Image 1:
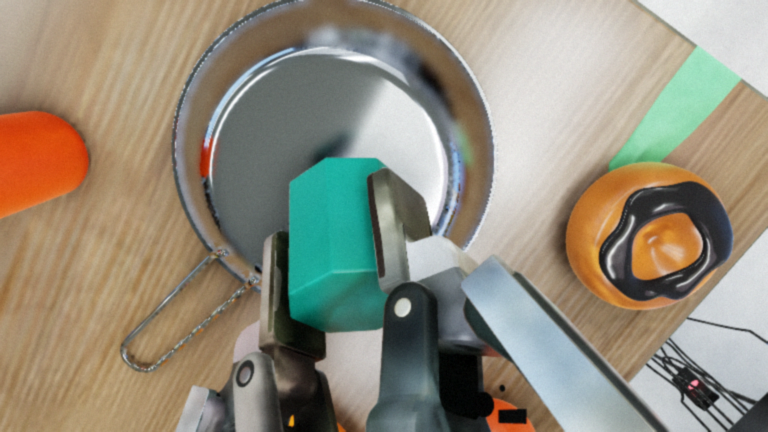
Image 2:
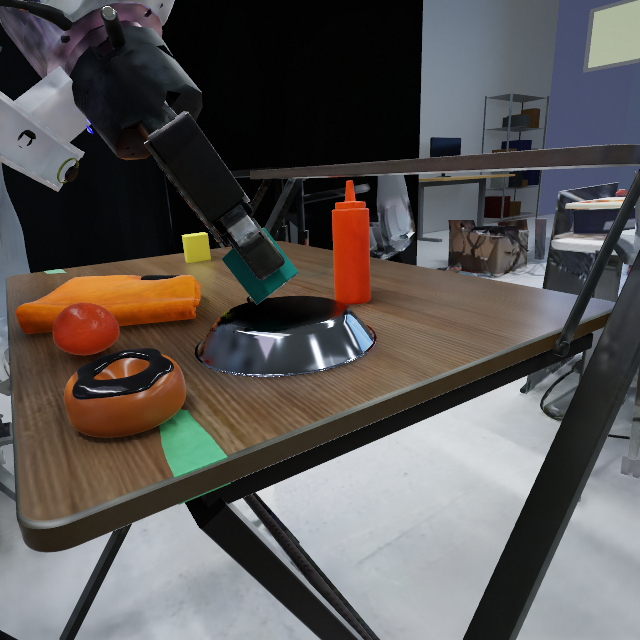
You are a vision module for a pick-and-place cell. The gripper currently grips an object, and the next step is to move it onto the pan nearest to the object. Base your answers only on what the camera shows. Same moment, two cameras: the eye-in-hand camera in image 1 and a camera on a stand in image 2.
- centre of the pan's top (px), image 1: (330, 180)
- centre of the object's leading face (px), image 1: (347, 196)
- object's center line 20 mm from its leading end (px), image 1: (352, 246)
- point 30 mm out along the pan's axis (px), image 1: (321, 202)
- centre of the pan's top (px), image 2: (285, 310)
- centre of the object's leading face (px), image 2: (277, 289)
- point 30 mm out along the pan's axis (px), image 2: (282, 270)
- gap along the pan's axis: 18 mm
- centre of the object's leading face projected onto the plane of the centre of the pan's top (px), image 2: (279, 312)
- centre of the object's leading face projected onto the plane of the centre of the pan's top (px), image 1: (350, 184)
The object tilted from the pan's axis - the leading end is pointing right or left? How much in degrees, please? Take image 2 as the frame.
33° right
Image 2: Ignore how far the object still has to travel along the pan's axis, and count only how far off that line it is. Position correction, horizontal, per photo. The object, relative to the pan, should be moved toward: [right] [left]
Right
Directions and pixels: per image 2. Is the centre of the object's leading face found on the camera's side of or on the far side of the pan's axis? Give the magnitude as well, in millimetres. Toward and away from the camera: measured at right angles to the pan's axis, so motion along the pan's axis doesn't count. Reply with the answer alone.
5 mm to the camera's side
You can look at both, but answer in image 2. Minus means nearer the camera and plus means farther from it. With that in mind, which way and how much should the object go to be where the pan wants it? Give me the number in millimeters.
+5 mm
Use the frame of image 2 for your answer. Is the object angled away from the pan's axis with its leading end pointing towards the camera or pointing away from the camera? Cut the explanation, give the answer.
towards
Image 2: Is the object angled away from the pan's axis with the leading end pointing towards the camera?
yes
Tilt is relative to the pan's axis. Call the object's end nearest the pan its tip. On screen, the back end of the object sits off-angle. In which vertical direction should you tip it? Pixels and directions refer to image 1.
Up
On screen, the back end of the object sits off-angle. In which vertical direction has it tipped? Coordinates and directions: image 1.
Down
